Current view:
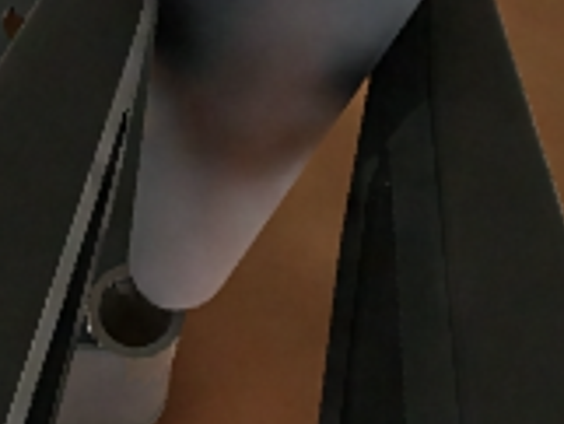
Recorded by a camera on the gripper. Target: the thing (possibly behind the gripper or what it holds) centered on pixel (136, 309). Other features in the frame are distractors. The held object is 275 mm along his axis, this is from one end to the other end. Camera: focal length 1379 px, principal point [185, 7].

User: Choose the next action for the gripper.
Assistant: Swing the held object's top 11° away from the camera, pivoting on its lower end. Move the held object 0.45 cm left and 0.67 cm toward the camera. Then guide it straight in.
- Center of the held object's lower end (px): [173, 272]
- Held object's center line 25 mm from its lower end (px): [181, 251]
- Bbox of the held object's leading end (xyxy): [136, 235, 210, 309]
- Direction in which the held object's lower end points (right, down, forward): [-0.06, 0.31, 0.95]
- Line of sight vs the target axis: 16°
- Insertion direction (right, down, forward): [-0.09, 0.47, 0.88]
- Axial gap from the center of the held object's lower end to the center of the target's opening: 0.39 cm
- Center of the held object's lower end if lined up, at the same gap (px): [138, 303]
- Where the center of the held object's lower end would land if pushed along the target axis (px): [171, 279]
